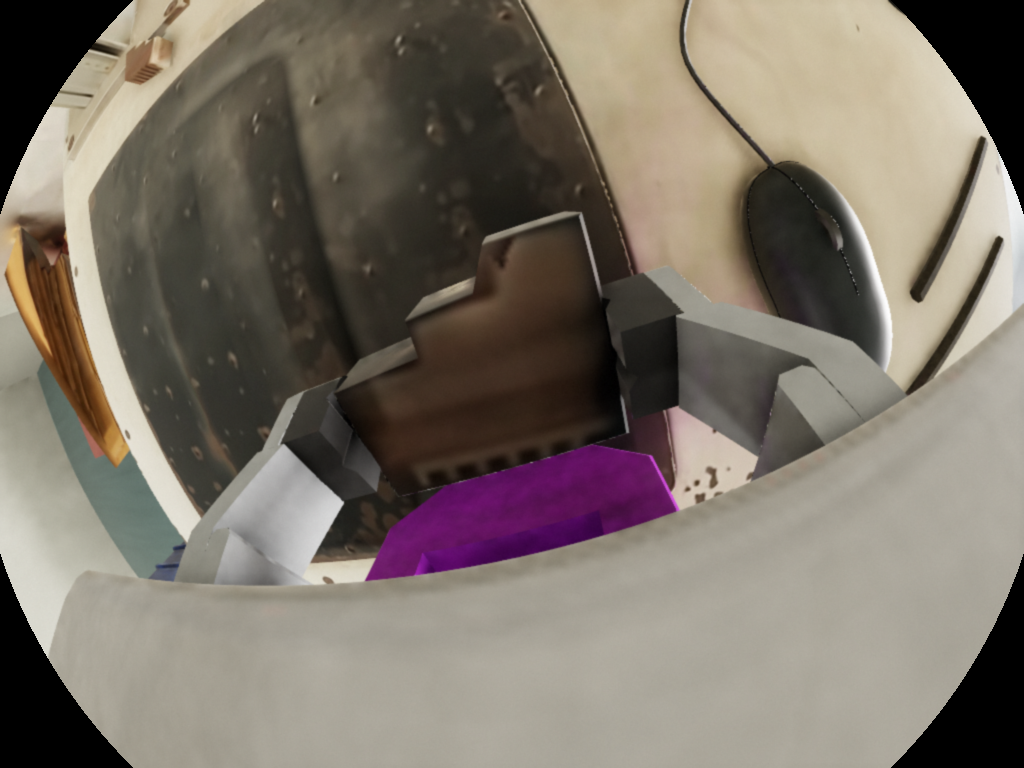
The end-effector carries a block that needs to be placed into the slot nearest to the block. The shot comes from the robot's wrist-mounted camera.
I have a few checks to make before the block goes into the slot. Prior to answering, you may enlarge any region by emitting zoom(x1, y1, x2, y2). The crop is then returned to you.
zoom(260, 170, 800, 710)
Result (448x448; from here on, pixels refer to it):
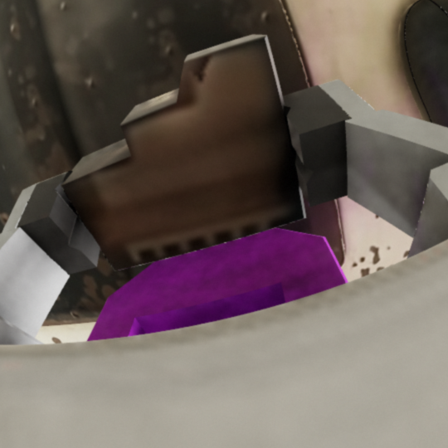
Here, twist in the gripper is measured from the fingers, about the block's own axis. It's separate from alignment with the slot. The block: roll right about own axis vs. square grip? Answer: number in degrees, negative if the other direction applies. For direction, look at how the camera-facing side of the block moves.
0
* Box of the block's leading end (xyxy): [114, 186, 307, 273]
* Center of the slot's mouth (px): (200, 322)
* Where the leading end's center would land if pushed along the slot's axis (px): (239, 305)
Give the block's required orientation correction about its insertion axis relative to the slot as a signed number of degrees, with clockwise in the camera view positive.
2°
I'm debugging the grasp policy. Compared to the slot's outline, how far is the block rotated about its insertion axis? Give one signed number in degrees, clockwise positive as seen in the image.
-2°
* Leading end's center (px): (204, 230)
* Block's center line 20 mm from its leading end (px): (175, 160)
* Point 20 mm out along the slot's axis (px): (171, 271)
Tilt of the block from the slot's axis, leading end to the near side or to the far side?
Far side
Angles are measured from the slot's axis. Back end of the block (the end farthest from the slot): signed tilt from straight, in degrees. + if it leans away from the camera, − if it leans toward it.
-9°
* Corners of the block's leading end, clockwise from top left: (125, 235), (289, 186), (307, 219), (114, 273)
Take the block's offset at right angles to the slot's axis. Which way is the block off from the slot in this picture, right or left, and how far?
Right, 12.3 mm
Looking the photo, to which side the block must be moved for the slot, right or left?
Left
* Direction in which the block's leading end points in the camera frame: [0.32, 0.84, 0.43]
